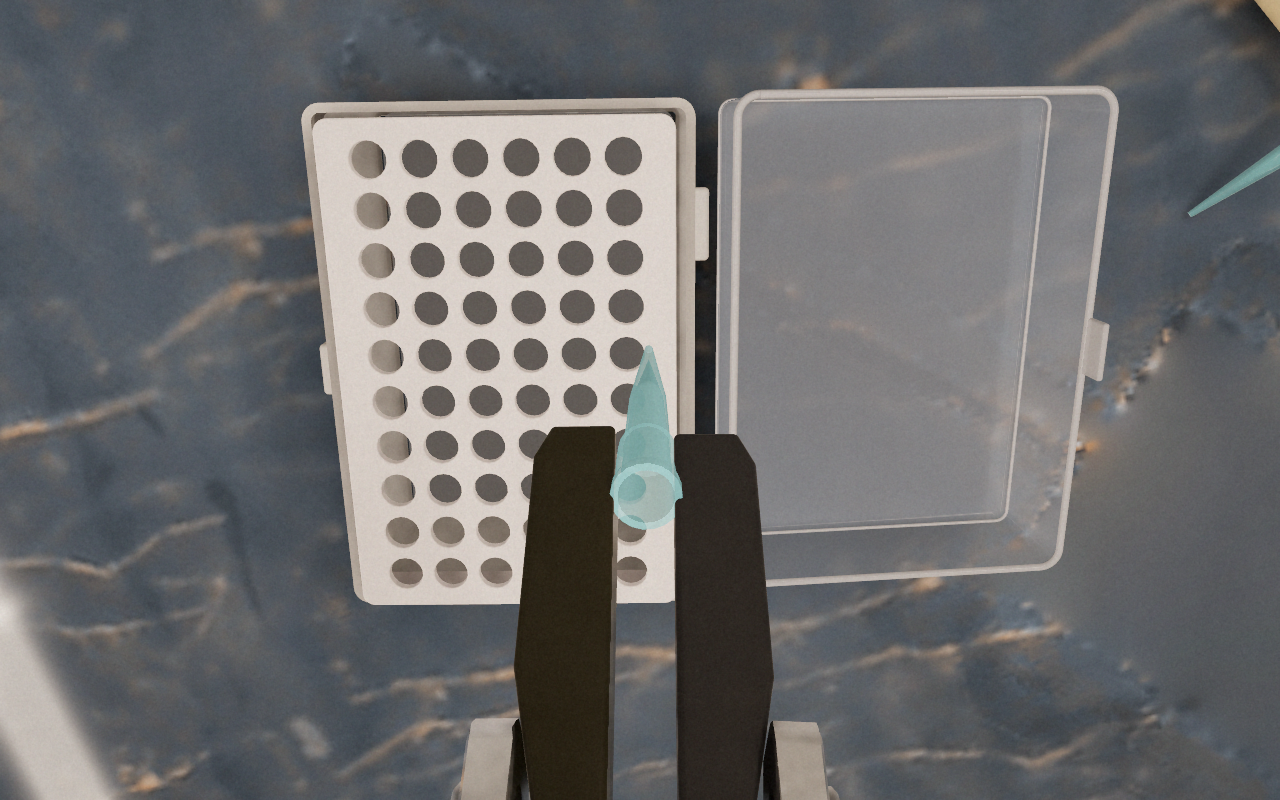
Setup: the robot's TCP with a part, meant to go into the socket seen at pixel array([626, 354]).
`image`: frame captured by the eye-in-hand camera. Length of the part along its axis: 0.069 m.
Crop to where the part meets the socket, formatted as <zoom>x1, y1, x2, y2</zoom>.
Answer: <zoom>550, 260, 720, 430</zoom>
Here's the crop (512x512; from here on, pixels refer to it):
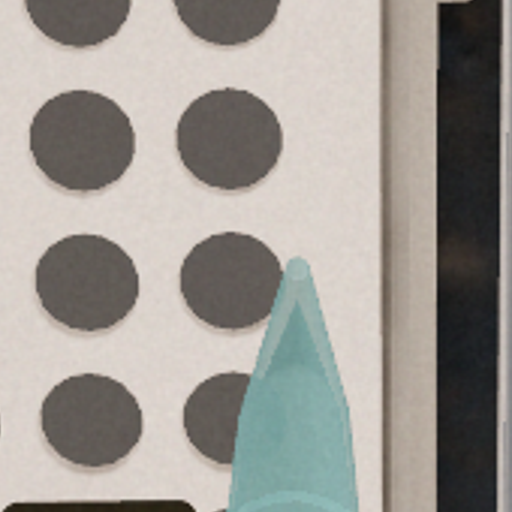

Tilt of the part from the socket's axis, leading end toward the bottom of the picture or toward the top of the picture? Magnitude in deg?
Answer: up, 2°

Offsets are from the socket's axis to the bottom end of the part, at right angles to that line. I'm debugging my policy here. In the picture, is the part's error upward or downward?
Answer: Upward

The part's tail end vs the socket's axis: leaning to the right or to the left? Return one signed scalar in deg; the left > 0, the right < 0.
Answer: 0

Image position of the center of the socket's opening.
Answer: [231, 284]

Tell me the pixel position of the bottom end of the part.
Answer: [297, 268]

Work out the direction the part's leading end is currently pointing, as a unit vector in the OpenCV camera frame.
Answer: [0.01, -0.32, 0.95]

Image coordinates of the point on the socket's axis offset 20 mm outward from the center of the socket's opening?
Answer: [224, 359]

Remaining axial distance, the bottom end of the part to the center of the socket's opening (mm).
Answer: Hard to tell when looking along the axis: probably 10 to 32 mm. A look from the side would settle it.

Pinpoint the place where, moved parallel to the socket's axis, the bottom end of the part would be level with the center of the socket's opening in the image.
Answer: [297, 202]
